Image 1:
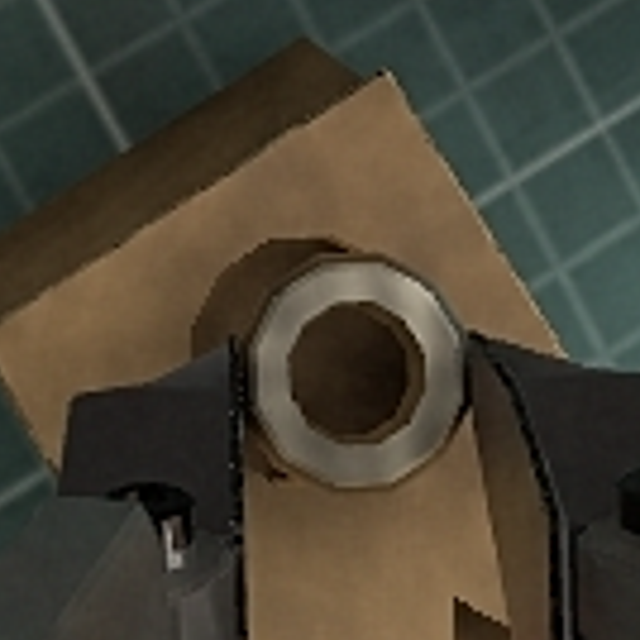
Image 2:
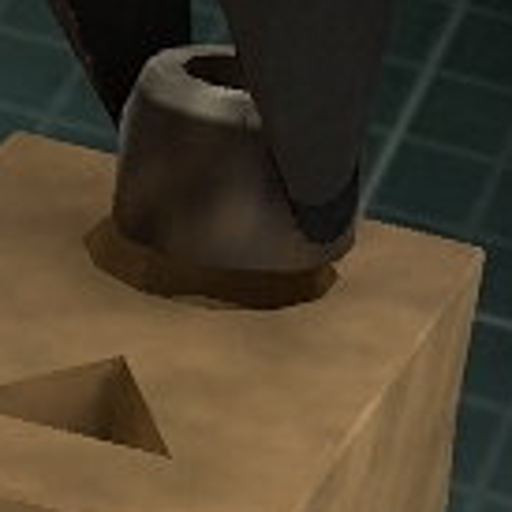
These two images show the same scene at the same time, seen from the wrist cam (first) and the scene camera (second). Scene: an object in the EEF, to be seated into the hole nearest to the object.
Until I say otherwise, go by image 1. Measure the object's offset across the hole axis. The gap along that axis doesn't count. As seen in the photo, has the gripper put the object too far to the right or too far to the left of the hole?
It has put it too far to the right.
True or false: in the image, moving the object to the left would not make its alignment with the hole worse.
True
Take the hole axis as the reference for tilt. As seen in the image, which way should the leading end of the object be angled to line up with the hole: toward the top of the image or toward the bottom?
top
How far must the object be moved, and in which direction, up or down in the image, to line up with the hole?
0.9 mm up
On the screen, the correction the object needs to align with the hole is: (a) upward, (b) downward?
(a) upward
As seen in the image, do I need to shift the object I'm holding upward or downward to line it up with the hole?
upward
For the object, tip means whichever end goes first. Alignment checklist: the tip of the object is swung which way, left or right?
right
